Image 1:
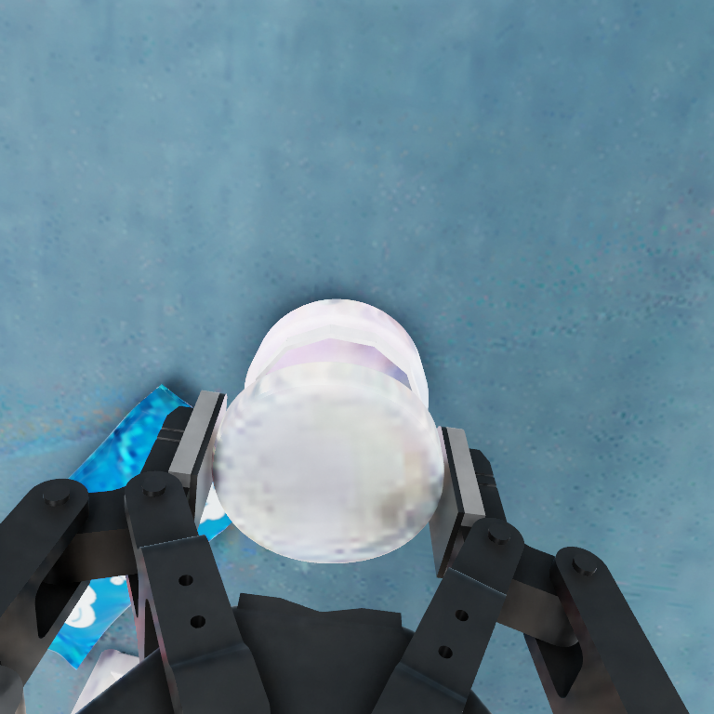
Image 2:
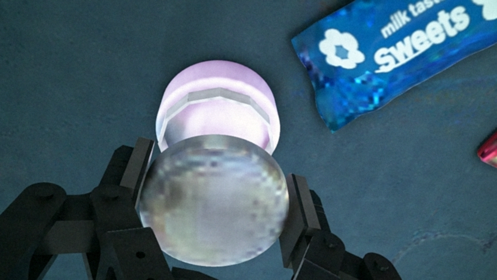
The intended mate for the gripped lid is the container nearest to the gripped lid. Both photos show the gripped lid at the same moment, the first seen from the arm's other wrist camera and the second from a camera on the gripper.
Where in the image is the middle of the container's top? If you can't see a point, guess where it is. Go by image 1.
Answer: (336, 414)
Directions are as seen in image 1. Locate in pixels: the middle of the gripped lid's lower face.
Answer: (329, 458)
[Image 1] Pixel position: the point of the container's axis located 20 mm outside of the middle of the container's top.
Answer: (332, 447)
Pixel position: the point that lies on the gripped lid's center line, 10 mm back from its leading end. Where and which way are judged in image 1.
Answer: (327, 482)
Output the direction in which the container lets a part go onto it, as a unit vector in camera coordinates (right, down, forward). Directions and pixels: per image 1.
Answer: [0.01, -0.38, 0.92]
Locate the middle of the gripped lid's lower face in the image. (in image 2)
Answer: (215, 197)
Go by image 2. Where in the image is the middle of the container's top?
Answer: (216, 146)
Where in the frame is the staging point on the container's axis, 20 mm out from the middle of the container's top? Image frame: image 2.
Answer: (215, 175)
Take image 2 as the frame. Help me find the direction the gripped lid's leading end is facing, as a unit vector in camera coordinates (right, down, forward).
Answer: [-0.05, -0.50, 0.87]
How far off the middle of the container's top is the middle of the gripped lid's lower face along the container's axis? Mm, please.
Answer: 30 mm
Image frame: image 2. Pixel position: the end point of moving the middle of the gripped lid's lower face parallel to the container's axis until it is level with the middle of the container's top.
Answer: (216, 151)
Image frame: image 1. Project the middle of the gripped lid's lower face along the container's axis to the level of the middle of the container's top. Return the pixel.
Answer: (334, 406)
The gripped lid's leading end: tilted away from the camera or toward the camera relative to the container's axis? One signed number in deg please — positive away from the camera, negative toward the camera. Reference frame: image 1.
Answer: -7
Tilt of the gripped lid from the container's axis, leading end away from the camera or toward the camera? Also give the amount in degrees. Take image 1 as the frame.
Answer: 7° toward
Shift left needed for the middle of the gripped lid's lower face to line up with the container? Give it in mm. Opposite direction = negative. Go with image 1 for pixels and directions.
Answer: -1
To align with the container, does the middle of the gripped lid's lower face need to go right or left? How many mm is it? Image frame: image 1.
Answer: 1 mm right
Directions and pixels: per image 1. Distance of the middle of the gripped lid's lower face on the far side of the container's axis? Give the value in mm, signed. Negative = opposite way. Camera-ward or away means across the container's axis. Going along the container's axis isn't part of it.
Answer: -3
